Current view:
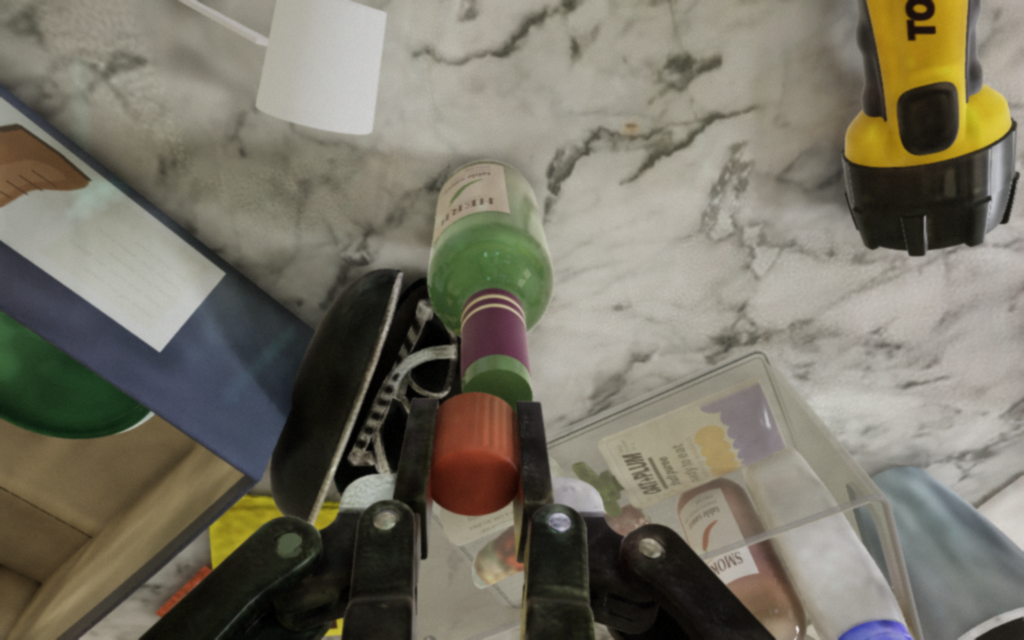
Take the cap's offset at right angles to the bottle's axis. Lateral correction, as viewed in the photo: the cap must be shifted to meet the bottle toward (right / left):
Right

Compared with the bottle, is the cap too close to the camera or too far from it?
Too far
